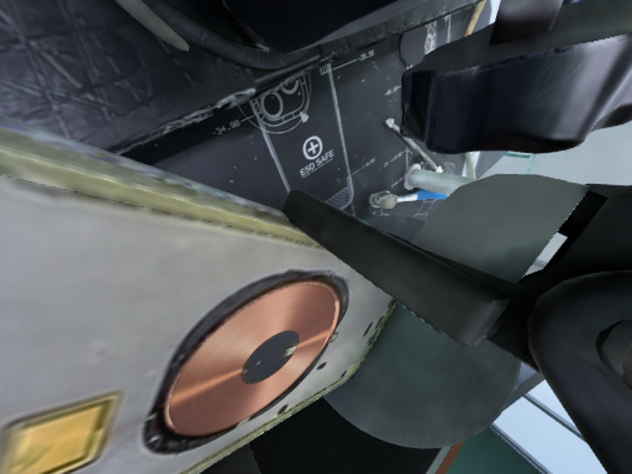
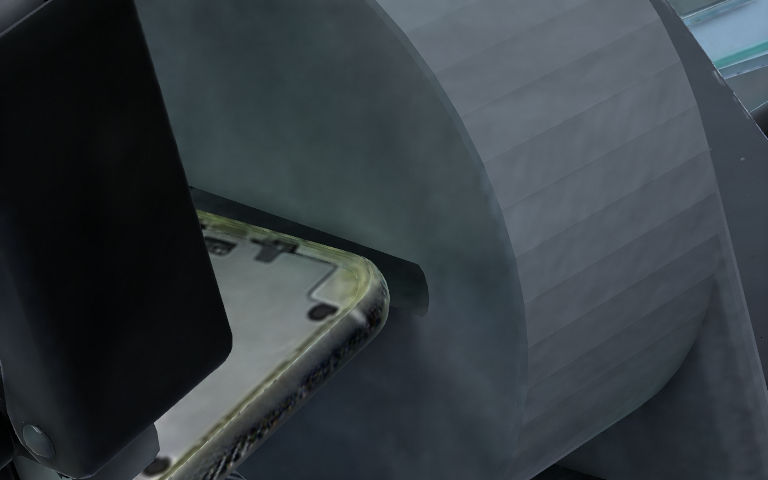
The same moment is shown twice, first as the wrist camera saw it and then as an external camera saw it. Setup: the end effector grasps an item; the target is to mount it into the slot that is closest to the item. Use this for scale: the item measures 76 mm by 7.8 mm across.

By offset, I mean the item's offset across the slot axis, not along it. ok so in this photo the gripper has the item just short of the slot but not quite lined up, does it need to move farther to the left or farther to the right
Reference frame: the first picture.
farther to the left
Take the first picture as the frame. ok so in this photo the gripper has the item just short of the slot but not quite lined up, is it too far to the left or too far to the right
too far to the right
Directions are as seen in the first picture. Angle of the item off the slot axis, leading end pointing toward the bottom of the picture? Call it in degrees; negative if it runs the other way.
2
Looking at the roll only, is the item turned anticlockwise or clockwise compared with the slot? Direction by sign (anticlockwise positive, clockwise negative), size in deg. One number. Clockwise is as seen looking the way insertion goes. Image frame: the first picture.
-1
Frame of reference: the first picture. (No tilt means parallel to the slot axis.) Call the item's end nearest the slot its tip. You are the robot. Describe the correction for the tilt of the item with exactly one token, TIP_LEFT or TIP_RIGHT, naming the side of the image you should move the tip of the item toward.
TIP_LEFT
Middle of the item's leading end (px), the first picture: [380, 318]
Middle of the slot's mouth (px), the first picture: [378, 318]
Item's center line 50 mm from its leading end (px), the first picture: [324, 333]
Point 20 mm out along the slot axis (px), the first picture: [368, 324]
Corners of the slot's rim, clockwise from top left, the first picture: [405, 253], [422, 262], [351, 381], [338, 368]
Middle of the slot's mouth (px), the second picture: [268, 237]
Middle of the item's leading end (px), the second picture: [250, 233]
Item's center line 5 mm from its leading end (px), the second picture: [231, 249]
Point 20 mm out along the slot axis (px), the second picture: [181, 281]
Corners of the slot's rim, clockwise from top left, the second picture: [124, 163], [425, 266], [431, 320], [133, 211]
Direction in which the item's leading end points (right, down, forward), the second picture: [0.61, -0.55, 0.57]
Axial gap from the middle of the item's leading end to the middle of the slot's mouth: 2.7 mm
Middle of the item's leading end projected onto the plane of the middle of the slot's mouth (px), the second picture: [261, 227]
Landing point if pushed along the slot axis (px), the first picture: [381, 317]
